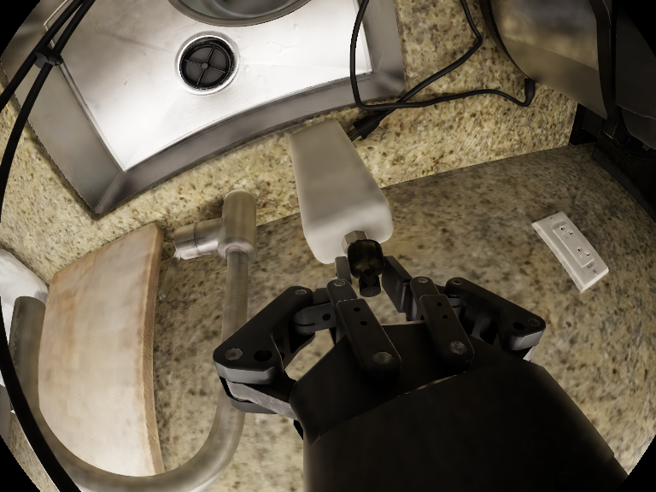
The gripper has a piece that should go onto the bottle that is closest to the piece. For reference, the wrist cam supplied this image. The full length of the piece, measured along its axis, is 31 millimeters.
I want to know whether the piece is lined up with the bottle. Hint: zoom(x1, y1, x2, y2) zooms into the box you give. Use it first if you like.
zoom(300, 220, 400, 320)
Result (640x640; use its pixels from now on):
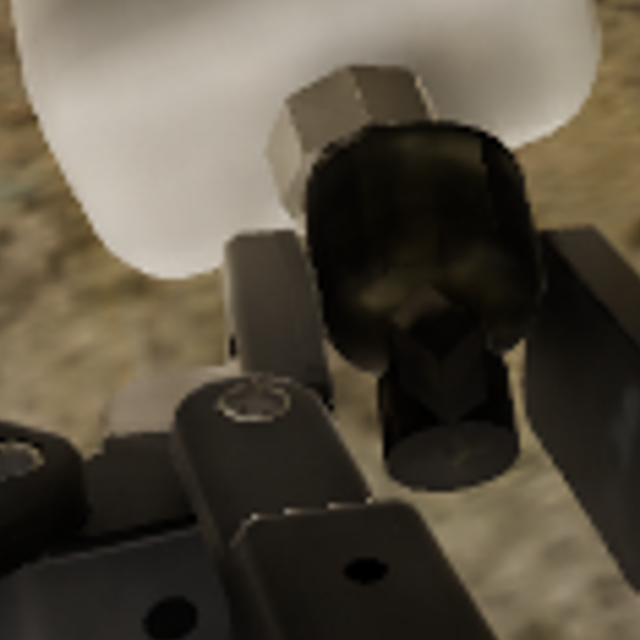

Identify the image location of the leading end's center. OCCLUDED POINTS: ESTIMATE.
(413, 195)

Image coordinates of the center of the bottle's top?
(371, 186)

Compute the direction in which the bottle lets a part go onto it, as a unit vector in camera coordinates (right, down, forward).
[-0.18, -0.72, 0.67]

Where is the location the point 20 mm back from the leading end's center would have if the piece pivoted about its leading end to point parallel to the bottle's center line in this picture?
(469, 348)

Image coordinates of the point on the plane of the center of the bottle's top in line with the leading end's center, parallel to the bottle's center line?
(397, 152)

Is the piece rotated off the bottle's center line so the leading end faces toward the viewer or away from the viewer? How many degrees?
toward, 4°

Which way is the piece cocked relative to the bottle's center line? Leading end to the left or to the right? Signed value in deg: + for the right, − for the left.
+9

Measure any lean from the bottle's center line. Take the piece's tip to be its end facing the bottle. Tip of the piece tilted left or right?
Right

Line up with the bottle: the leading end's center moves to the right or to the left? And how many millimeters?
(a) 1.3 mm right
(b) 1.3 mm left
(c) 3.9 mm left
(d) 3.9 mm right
c

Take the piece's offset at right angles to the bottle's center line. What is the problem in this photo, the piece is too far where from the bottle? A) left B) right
B

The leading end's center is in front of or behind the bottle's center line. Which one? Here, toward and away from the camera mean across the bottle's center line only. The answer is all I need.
in front
